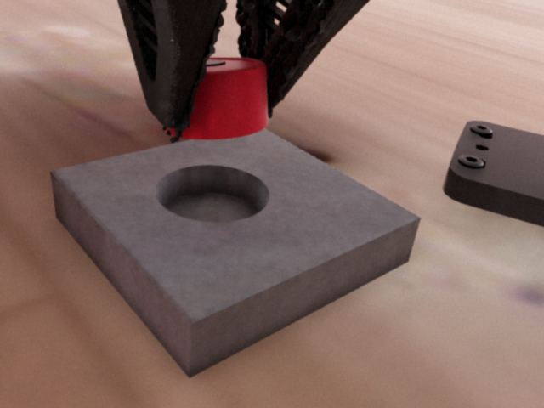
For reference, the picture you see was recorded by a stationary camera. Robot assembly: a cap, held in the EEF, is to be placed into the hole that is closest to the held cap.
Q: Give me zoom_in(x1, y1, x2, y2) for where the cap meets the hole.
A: zoom_in(100, 30, 340, 270)
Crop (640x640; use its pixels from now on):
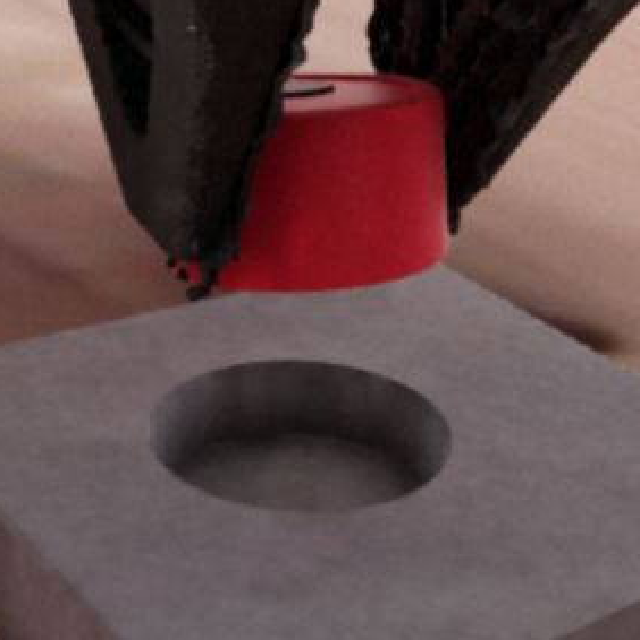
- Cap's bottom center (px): (311, 256)
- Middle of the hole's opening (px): (301, 429)
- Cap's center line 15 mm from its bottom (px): (302, 127)
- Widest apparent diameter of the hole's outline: 306 px
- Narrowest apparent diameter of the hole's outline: 151 px
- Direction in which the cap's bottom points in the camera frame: [0.03, 0.92, 0.39]
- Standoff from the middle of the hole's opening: 23.1 mm
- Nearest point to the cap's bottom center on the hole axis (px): (310, 258)
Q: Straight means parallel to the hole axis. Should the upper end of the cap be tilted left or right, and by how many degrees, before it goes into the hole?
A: Right, 7 degrees
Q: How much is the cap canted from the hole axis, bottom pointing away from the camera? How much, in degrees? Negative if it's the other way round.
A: -8
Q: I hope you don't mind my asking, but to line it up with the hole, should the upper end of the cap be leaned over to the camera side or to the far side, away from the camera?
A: Camera side
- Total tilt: 11°
